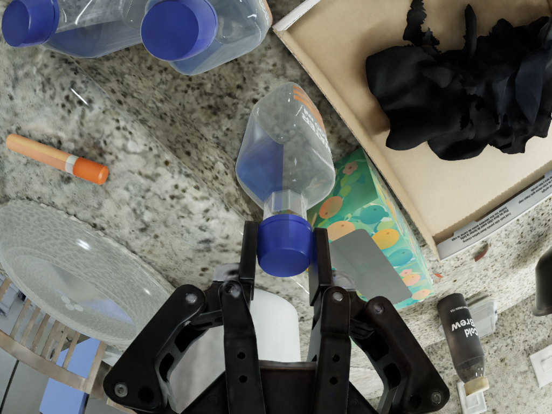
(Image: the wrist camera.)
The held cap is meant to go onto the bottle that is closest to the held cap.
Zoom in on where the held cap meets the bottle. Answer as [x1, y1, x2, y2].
[230, 200, 330, 300]
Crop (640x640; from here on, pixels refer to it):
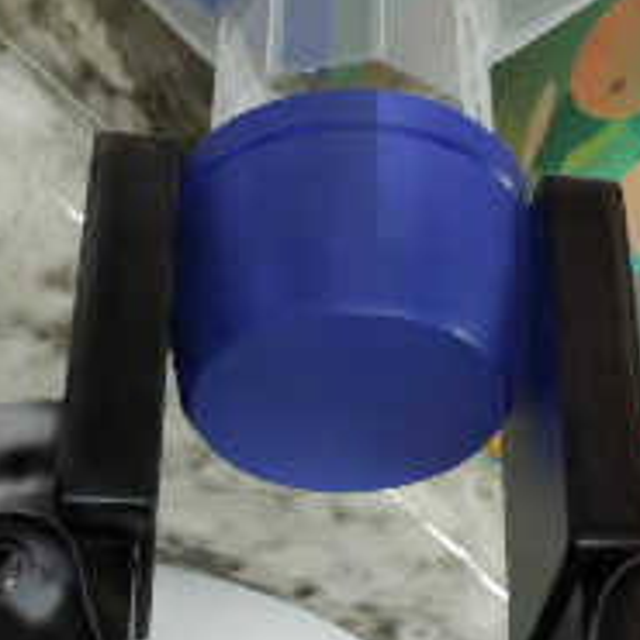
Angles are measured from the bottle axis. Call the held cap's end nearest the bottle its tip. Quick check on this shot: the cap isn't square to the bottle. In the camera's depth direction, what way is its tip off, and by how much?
Toward the camera, 3°
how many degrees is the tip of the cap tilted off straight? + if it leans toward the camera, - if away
+3°
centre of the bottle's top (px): [353, 156]
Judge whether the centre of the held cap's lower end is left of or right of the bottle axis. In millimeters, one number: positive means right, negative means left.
-0.5
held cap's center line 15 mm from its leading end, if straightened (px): [345, 338]
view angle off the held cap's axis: 48°
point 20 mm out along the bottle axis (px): [352, 322]
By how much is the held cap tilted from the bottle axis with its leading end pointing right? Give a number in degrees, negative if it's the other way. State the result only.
-1
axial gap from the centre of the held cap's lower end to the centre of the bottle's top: 6.9 mm
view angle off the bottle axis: 43°
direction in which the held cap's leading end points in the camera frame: [0.01, -0.68, 0.73]
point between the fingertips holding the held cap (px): [348, 233]
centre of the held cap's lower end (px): [347, 208]
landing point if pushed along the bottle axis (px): [347, 155]
